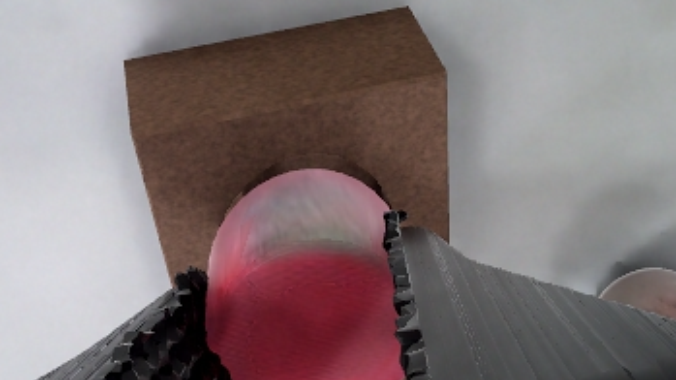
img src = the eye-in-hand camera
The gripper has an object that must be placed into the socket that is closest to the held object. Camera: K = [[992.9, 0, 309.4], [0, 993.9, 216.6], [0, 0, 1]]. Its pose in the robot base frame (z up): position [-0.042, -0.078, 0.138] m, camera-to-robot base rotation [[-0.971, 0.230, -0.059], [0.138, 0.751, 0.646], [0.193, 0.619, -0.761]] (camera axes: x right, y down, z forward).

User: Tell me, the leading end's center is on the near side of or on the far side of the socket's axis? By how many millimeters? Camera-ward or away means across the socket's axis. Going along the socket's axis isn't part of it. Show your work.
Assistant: Leading end at (307, 266), socket at (305, 247)
Gap along the axis ≈ 14.3 mm
Pushed straight in, it lands at (289, 204)
Its miss has a component of 45.8 px to the near side
Scale that way ≈ 4.88 px/mm
Offset = 45.8 / 4.88 = 9.4 mm
=> near side, 9.4 mm
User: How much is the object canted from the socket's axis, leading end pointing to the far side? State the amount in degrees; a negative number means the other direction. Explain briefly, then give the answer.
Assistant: If it were straight, the object would be seen about 43° from end-on
It's seen about 44° from end-on
Its rear end leans 44 - 43 = 1° to the far side, so its leading end points to the near side
=> -1
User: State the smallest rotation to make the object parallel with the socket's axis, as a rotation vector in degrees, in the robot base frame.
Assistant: [1, -7, 0]
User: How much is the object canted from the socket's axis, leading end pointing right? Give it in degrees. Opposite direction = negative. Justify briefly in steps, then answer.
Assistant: Leading end at (307, 266)
10 mm back along its center line: (312, 318)
If it were straight, that would be at (321, 315)
The difference has a component of 9.4 px left
At about 7.49 px/mm, that's 9.4 / 7.49 = 1.3 mm
Its rear end leans asin(1.3 / 10) = 7° that way, so its leading end points right
=> 7
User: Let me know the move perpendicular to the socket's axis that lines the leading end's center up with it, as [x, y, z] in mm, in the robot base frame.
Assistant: [-1.2, 9.3, 0.0]
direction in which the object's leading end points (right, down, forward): [-0.07, -0.65, 0.75]
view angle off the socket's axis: 42 degrees
